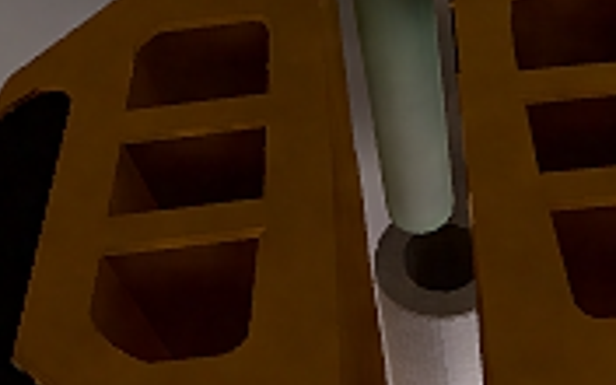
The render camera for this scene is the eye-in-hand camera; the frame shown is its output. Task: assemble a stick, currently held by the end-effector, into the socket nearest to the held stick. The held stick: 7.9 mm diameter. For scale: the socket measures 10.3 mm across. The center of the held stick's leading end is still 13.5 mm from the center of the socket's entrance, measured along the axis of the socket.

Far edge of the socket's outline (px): [439, 223]
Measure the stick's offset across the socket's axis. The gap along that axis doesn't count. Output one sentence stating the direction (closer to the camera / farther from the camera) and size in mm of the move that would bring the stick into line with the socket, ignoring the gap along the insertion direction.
Move it 1.8 mm farther from the camera.
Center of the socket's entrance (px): [443, 256]
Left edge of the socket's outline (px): [401, 261]
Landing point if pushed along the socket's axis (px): [428, 270]
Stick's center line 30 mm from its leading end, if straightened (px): [397, 27]
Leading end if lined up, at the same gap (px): [436, 190]
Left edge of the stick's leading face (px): [386, 207]
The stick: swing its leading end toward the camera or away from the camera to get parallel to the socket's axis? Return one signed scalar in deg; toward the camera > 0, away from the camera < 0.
6
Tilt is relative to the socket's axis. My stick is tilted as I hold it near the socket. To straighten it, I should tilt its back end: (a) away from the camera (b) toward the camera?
a
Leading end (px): [419, 203]
